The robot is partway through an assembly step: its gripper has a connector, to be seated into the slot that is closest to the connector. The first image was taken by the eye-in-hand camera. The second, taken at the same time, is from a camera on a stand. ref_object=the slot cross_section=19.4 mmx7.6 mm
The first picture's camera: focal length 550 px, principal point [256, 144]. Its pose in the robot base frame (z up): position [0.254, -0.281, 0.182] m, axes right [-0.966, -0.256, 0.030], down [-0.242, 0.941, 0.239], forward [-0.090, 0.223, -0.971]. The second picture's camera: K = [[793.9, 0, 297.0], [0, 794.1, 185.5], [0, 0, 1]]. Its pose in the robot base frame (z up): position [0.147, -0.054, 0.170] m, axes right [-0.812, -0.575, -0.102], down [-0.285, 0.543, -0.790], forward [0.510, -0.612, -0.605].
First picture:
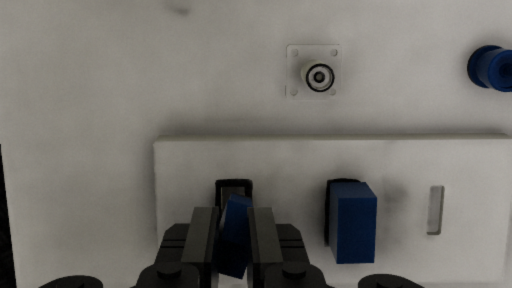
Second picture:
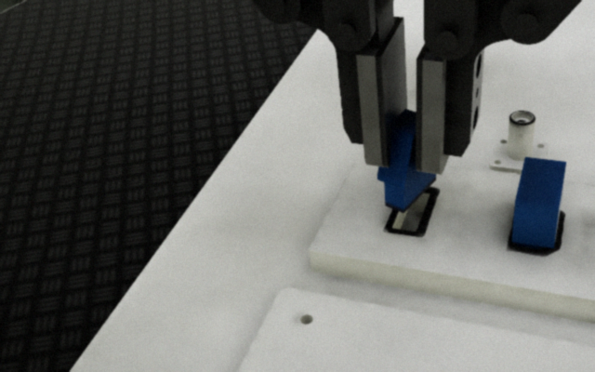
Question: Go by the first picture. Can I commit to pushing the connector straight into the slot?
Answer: Not yet. Roll the connector 18° counterclockwise, as seen from its back end. Then slide it straight in.
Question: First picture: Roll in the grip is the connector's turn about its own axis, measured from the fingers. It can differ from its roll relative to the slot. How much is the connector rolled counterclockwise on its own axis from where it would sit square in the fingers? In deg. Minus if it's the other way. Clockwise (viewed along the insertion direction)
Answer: -18
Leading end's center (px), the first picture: [232, 220]
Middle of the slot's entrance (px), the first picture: [233, 215]
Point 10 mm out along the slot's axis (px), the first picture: [232, 227]
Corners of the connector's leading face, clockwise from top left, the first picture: [231, 191], [251, 197], [233, 249], [213, 243]
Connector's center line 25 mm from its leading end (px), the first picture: [232, 258]
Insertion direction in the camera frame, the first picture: [-0.03, -0.24, 0.97]
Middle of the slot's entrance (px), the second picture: [411, 209]
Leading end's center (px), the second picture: [411, 192]
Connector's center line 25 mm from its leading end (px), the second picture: [409, 123]
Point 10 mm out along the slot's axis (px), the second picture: [411, 183]
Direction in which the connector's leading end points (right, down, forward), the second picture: [0.11, 0.77, 0.63]
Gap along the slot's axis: 6.2 mm
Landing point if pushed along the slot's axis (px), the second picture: [411, 208]
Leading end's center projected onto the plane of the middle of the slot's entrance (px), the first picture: [232, 213]
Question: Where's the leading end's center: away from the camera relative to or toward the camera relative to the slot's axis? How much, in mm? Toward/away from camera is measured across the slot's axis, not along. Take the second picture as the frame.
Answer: Away, 0.5 mm
